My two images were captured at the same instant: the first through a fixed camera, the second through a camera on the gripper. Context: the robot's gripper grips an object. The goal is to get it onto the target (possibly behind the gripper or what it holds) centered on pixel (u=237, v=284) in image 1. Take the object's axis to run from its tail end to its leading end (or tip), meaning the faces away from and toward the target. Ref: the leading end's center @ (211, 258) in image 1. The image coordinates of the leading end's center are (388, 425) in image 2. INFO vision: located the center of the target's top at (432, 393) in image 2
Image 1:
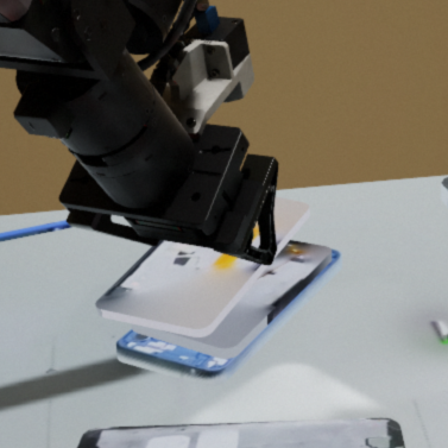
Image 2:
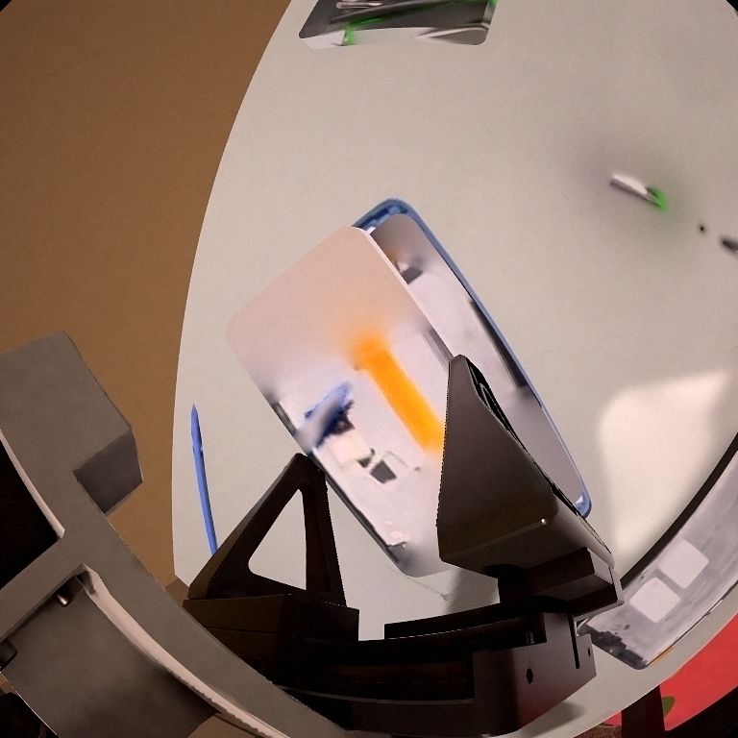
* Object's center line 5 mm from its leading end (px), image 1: (209, 252)
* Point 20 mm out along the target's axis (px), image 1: (236, 255)
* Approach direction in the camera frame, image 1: [0.03, 0.95, 0.32]
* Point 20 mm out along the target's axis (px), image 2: (419, 405)
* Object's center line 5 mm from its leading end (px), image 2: (384, 431)
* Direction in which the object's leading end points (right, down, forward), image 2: [0.36, -0.29, 0.89]
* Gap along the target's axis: 14.7 mm
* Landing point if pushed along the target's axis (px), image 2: (400, 415)
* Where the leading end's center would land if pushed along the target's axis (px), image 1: (212, 279)
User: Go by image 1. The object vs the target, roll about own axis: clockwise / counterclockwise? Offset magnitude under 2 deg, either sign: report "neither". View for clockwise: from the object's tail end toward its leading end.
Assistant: neither
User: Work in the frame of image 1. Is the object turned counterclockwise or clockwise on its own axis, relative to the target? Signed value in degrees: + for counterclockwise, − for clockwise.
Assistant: +1
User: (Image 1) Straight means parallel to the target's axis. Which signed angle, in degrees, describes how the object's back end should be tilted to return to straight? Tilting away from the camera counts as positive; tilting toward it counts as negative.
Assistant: +6°
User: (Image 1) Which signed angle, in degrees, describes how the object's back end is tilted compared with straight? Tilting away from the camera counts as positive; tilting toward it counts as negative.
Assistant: -6°
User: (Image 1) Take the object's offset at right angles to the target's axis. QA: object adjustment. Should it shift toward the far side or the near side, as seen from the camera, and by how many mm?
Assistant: Near side, 8.3 mm
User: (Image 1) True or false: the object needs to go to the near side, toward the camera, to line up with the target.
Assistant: True
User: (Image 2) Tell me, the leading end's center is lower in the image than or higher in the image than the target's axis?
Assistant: Lower
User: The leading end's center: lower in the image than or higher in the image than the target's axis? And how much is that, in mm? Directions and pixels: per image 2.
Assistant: Lower, 11.2 mm
